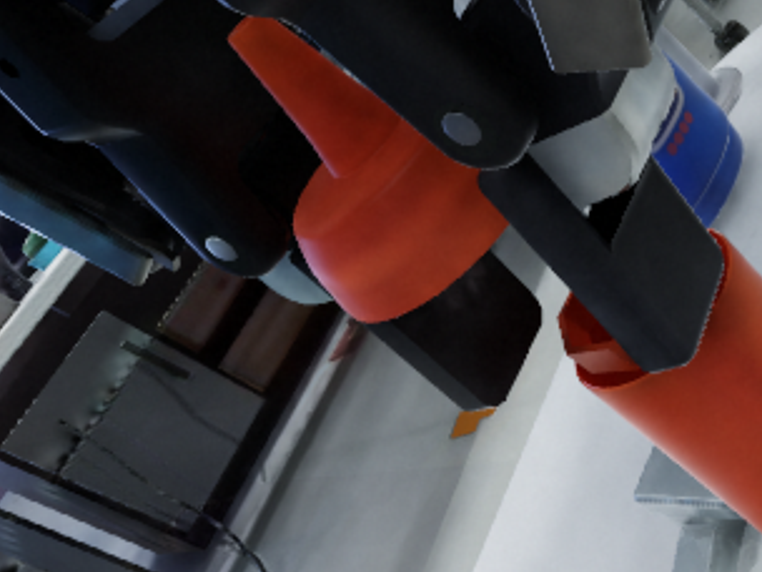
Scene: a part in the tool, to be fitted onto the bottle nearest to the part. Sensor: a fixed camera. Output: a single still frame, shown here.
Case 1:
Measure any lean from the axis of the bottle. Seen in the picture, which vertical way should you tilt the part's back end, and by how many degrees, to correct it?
Down, 3.4°
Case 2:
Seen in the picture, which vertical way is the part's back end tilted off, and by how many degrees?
Up, 3.4°
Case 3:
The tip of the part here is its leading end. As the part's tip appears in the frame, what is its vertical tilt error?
Tip tilted down
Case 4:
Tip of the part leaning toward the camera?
No
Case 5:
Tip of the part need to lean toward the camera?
Yes
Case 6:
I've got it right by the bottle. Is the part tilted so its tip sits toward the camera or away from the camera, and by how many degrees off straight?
Tip away from the camera, 4.6°
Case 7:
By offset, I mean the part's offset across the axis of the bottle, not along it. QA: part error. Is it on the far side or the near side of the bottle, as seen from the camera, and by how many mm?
Near side, 13 mm
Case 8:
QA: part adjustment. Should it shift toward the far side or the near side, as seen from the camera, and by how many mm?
Far side, 13 mm
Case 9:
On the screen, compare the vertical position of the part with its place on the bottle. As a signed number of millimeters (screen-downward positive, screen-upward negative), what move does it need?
-8 mm
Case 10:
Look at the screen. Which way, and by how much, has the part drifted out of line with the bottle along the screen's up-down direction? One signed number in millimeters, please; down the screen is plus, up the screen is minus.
+8 mm
